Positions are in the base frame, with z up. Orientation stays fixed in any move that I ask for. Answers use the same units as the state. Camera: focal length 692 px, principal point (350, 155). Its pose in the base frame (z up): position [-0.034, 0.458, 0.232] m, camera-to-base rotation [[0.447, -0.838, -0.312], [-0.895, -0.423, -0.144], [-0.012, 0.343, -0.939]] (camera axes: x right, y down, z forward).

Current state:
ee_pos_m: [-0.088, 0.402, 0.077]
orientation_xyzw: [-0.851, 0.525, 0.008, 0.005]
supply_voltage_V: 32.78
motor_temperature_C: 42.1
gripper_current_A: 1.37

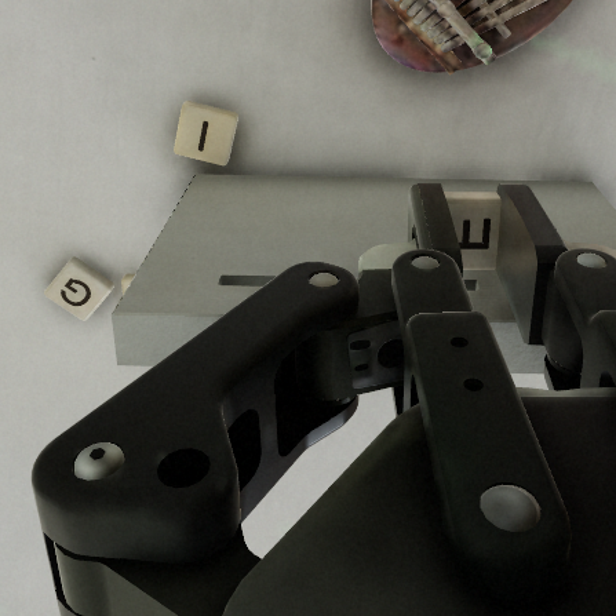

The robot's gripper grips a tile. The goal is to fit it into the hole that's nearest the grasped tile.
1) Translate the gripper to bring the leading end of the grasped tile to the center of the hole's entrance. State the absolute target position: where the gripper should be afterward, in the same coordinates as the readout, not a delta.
[-0.097, 0.403, 0.072]
